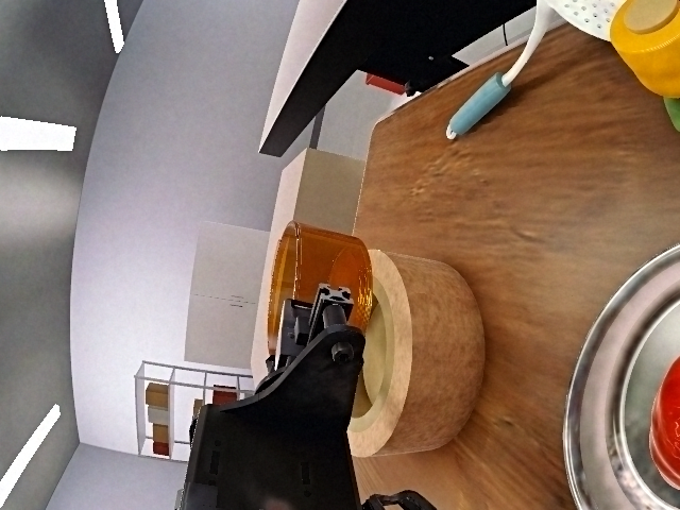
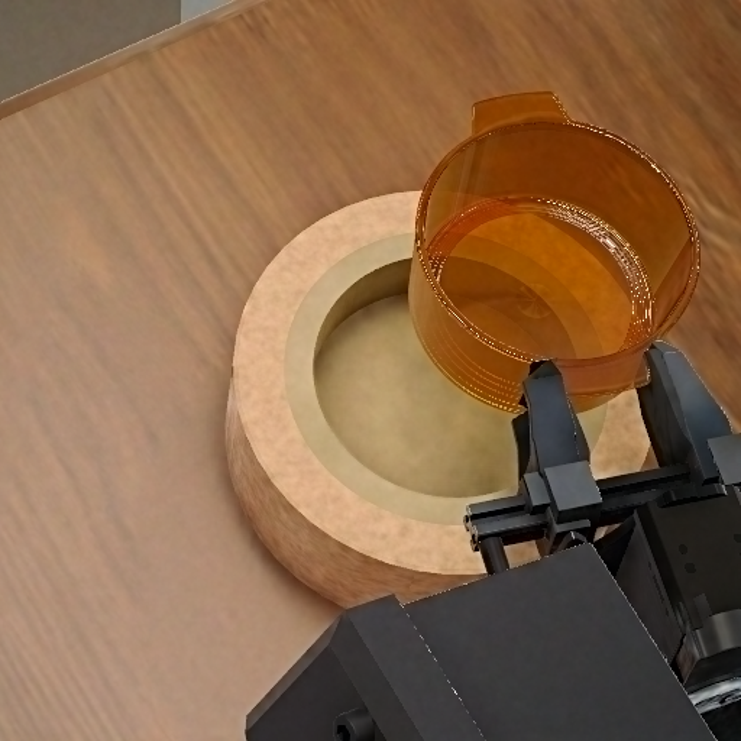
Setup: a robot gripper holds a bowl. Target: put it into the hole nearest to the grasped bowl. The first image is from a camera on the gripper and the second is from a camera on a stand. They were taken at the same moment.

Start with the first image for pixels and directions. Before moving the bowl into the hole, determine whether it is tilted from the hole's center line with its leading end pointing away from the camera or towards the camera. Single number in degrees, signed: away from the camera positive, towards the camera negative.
0
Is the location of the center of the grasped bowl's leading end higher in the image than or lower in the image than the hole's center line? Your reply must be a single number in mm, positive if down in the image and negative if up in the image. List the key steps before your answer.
Leading end at (345, 301), hole at (354, 352)
Gap along the axis ≈ 12.0 mm
Pushed straight in, it lands at (363, 303)
Its miss has a component of 50.1 px up in the image
Scale that way ≈ 1.6 px/mm
Offset = 50.1 / 1.6 = 31.3 mm
Answer: -31.3
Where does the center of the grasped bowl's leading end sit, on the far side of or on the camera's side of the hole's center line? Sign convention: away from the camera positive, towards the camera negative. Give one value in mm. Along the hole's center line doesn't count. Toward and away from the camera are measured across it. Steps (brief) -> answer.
The first image: leading end at (345, 301), hole at (354, 352)
The second image: leading end at (534, 303), hole at (447, 373)
Let g be the gap along the axis, d the offset away from the first image's camera, and s the offset downward in the first image
s ≈ -31.3 mm
In the first image it looks 7.7 mm out along the axis: 0.92 g + 0.39 d + 0.03 s = 7.7
In the second image it looks 18.5 mm across the axis (right is positive): -0.91 d - 0.41 s = 18.5
Solving: g = 12.0 mm, d = -6.2 mm
Answer: -6.2
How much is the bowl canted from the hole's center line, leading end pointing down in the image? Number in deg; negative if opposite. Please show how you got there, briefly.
Leading end at (345, 301)
30 mm back along its center line: (297, 294)
If it were straight, that would be at (297, 294)
The difference has a component of 0.1 px down in the image
At about 1.72 px/mm, that's 0.1 / 1.72 = 0.1 mm
Its tail end leans asin(0.1 / 30) = 0° that way
Answer: 0
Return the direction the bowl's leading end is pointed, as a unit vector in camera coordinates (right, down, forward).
[0.94, 0.16, 0.31]
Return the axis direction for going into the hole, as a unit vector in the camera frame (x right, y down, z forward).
[0.93, 0.16, 0.32]
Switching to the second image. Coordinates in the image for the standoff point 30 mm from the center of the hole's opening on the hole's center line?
(462, 327)
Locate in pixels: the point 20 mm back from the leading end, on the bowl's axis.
(546, 272)
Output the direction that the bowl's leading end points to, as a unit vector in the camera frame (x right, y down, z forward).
[-0.11, 0.45, 0.89]
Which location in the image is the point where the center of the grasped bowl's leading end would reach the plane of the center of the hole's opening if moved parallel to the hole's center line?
(526, 322)
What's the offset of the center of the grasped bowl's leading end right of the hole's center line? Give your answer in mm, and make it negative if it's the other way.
17.7
